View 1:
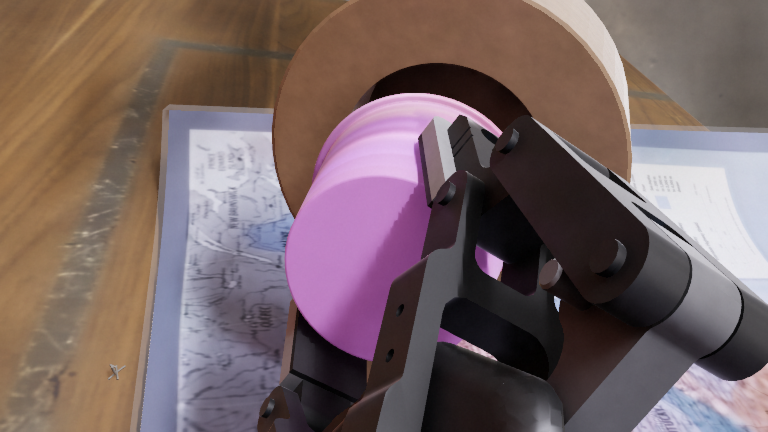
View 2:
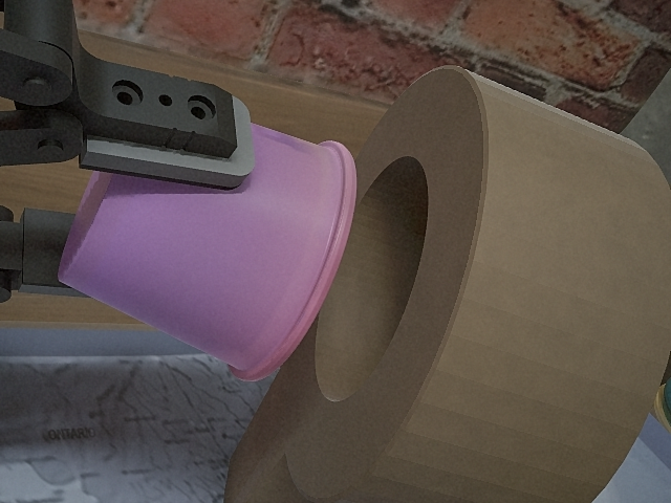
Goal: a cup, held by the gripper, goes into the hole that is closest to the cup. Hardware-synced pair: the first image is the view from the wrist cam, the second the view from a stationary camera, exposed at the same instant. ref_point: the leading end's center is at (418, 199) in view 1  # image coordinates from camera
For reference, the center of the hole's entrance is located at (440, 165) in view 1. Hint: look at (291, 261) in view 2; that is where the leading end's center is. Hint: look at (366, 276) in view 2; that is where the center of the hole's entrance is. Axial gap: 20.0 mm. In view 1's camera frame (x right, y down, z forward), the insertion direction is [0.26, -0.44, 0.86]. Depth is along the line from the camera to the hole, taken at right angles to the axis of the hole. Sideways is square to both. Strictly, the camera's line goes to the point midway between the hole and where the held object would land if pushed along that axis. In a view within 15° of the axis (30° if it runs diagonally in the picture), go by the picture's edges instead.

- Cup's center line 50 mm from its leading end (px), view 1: (387, 267)
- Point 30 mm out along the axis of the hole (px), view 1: (421, 203)
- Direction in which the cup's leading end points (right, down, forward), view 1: [0.20, -0.36, 0.91]
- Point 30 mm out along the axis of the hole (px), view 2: (262, 242)
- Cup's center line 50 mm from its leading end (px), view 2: (113, 188)
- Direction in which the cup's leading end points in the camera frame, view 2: [0.86, 0.36, 0.36]
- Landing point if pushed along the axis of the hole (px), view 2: (358, 283)
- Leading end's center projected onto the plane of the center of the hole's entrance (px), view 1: (431, 174)

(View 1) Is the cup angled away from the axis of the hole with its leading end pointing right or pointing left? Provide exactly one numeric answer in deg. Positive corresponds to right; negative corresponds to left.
-1.0

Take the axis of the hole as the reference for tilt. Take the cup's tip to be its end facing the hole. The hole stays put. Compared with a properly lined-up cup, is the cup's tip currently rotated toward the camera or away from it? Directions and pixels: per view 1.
The tip is rotated 6.4° away from the camera.

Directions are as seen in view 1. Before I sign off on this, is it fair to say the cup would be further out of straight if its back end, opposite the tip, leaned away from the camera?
No

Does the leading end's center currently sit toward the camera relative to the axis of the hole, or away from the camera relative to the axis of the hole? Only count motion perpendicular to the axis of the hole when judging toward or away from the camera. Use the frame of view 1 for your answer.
Away

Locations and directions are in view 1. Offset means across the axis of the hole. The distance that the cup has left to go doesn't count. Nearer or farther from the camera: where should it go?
nearer
